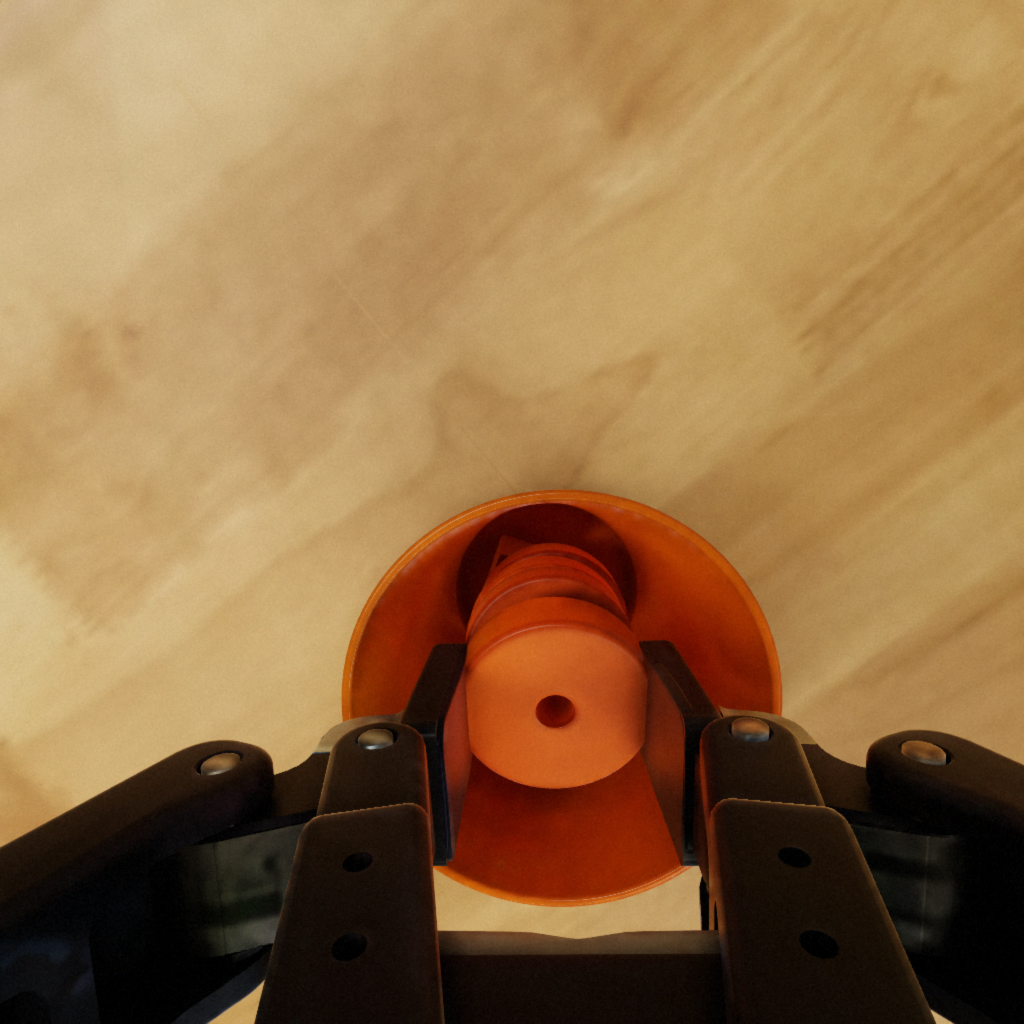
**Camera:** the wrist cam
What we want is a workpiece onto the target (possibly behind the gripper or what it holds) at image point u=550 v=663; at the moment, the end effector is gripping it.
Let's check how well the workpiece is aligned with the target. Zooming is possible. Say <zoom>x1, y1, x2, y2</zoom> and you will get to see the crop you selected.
<zoom>390, 450, 690, 750</zoom>
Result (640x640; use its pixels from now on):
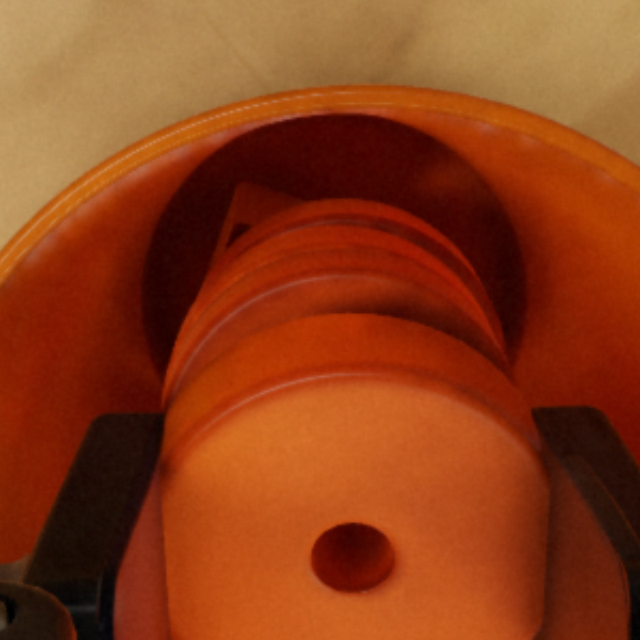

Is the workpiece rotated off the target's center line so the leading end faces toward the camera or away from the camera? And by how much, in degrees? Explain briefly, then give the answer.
If it were straight, the workpiece would be seen about 23° from end-on
It's seen about 36° from end-on
Its tail end leans 36 - 23 = 13° away from the camera, so its leading end points toward the camera
Answer: 13° toward
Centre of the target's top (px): (342, 455)
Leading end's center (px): (346, 486)
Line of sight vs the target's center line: 22°
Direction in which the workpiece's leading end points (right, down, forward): [0.02, -0.37, 0.93]
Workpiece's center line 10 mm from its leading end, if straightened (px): (351, 533)
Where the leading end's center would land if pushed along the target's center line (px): (343, 456)
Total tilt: 13°
